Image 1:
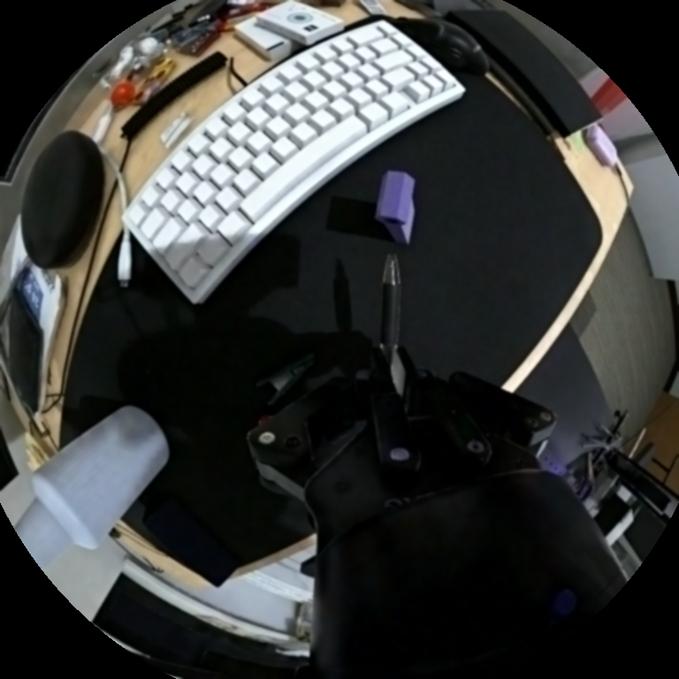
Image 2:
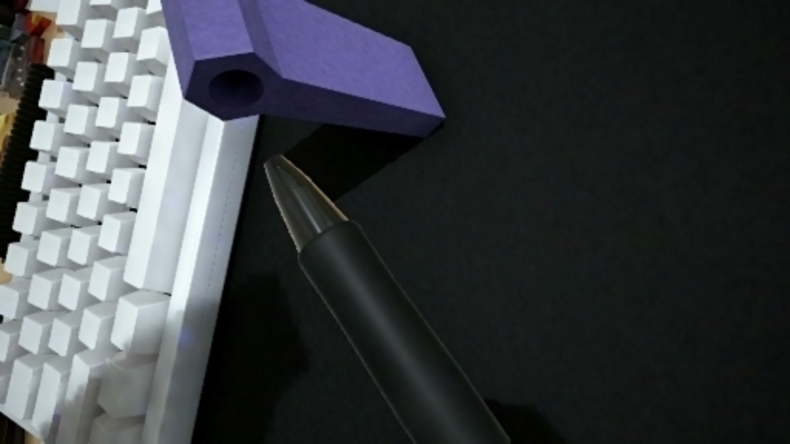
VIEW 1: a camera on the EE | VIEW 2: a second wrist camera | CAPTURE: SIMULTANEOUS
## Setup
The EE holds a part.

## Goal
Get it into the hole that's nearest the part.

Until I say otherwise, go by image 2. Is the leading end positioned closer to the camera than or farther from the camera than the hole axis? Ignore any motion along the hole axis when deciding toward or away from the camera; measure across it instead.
Closer

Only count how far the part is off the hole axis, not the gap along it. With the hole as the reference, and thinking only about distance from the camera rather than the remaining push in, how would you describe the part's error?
Closer to the camera than the target

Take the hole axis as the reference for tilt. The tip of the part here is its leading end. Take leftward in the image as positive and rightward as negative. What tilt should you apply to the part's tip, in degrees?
-15°

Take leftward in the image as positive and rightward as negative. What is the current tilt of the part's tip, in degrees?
15°
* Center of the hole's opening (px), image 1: (390, 221)
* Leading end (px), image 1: (392, 254)
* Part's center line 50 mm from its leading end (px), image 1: (389, 335)
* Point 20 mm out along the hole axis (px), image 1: (384, 252)
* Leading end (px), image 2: (274, 162)
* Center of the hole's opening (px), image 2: (237, 89)
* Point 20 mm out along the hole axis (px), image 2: (262, 176)
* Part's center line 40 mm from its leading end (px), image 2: (413, 363)
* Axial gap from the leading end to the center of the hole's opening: 19.9 mm
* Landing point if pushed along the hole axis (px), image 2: (246, 74)
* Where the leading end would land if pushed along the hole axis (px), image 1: (398, 222)
